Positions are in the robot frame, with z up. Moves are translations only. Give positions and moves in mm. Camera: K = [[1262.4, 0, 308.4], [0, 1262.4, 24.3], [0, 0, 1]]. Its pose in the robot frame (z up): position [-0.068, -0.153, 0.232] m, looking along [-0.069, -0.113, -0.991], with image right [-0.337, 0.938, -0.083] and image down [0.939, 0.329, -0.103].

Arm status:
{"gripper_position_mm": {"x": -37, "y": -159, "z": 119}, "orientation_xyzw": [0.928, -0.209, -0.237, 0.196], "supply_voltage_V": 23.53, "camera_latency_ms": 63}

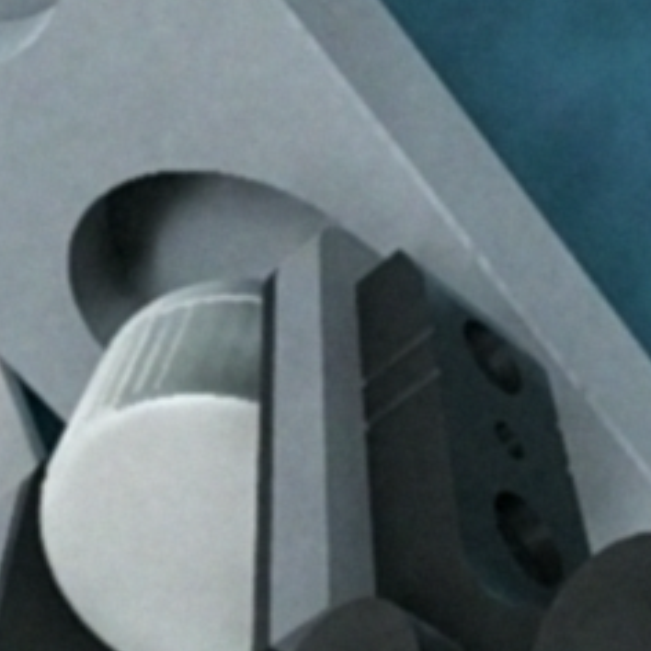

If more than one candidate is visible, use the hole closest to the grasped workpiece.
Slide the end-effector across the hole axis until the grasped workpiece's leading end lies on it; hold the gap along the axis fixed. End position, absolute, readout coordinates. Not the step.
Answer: {"x": -34, "y": -166, "z": 117}
